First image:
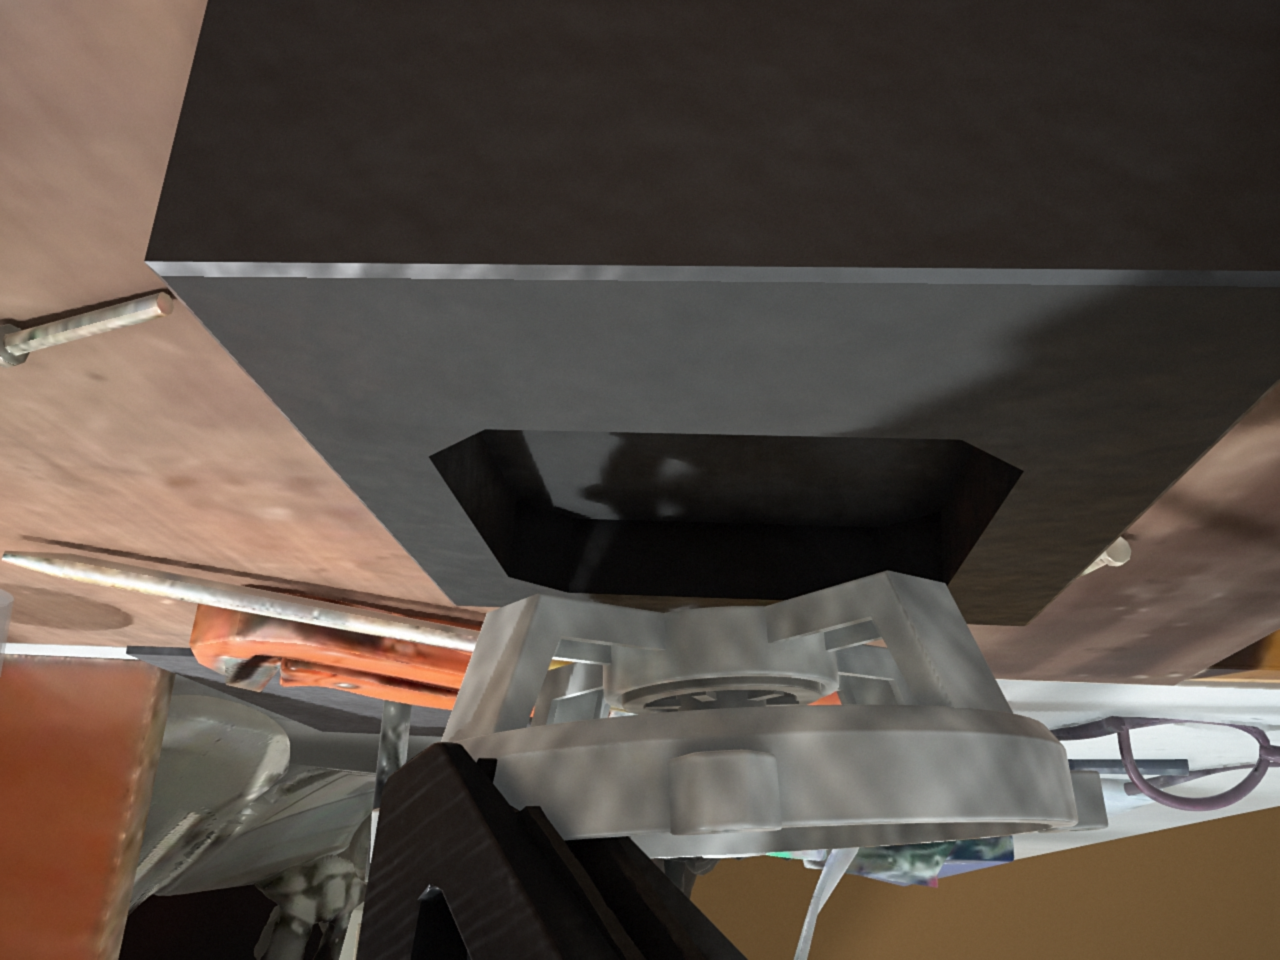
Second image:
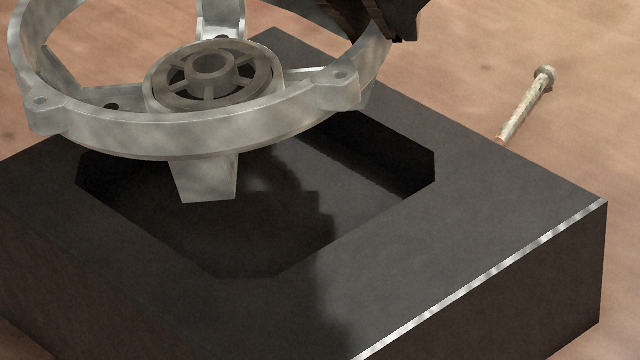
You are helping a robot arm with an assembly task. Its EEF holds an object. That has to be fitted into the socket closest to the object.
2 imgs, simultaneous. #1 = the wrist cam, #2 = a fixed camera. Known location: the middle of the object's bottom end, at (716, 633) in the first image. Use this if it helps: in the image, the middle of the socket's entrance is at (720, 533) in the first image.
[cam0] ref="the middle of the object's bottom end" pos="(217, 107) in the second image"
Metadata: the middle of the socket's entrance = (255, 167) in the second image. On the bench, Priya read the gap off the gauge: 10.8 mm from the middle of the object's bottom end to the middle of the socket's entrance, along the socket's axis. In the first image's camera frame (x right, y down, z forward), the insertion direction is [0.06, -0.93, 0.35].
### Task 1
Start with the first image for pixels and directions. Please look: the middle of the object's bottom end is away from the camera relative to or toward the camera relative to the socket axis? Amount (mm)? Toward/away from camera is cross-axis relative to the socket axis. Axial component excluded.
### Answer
away, 13.2 mm

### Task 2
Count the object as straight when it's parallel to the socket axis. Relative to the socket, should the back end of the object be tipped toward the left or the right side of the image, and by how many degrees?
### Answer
Toward the left side, 6 degrees

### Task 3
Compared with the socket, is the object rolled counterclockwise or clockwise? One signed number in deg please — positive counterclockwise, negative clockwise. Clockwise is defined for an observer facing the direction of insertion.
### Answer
1

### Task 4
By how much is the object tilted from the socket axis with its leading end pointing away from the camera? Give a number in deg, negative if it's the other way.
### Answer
-1

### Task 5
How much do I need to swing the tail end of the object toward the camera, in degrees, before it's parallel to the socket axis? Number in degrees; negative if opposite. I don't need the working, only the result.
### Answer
1

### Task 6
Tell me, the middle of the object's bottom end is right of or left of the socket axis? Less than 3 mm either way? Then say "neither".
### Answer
neither
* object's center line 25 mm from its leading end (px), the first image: (729, 814)
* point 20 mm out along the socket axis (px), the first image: (716, 680)
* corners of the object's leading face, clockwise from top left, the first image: (468, 596), (961, 564), (897, 659), (548, 680)
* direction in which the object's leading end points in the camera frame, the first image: [-0.04, -0.94, 0.34]
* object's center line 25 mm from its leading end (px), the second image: (201, 19)
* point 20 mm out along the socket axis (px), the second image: (251, 96)
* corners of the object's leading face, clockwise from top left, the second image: (45, 122), (226, 11), (391, 92), (206, 219)
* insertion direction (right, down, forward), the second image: [0.03, 0.82, 0.57]
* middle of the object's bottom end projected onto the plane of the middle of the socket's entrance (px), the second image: (219, 145)
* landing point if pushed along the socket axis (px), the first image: (719, 561)

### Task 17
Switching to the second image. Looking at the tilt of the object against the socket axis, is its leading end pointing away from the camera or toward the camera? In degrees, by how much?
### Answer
away, 3 deg

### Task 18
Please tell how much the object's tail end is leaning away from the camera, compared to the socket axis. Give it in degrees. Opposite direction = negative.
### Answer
-3

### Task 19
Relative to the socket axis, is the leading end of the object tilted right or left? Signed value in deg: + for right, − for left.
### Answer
5
